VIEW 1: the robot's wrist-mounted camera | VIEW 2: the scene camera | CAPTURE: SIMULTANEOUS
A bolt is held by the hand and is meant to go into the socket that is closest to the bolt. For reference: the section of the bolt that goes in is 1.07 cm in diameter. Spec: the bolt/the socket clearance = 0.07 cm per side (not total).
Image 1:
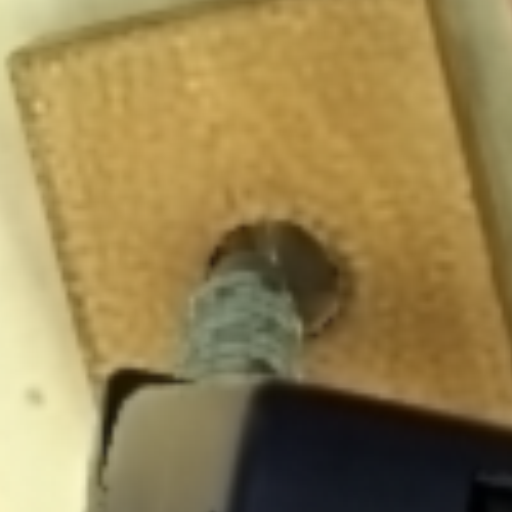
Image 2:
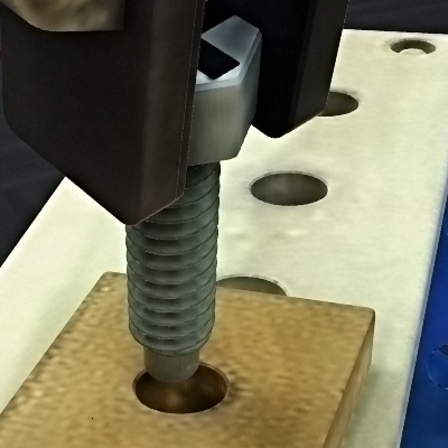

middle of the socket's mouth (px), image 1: [273, 284]
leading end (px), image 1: [247, 282]
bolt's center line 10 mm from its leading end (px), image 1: [241, 337]
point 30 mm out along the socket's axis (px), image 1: [195, 386]
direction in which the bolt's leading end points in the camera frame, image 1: [0.13, -0.39, 0.91]
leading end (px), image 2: [171, 363]
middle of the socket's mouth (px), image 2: [180, 385]
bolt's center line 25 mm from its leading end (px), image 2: [171, 225]
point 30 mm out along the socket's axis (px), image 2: [178, 177]
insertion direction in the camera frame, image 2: [0.06, 0.81, 0.59]
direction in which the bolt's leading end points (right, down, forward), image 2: [0.05, 0.61, 0.79]
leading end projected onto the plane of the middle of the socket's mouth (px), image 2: [171, 378]
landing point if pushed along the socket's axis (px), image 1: [253, 275]
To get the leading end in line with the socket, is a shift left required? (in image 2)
no
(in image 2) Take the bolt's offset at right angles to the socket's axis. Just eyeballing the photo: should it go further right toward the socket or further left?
It should go further right.
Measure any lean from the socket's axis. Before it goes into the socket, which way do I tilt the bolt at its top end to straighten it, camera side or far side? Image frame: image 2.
Far side
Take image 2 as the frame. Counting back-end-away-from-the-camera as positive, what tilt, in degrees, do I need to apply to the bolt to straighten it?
16 degrees
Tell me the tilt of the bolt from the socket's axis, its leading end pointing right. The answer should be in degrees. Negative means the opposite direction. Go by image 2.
-1
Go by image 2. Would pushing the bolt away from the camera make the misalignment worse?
Yes
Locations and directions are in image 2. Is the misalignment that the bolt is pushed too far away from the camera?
Yes
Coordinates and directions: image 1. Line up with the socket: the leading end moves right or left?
right
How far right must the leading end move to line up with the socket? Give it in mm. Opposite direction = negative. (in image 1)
2
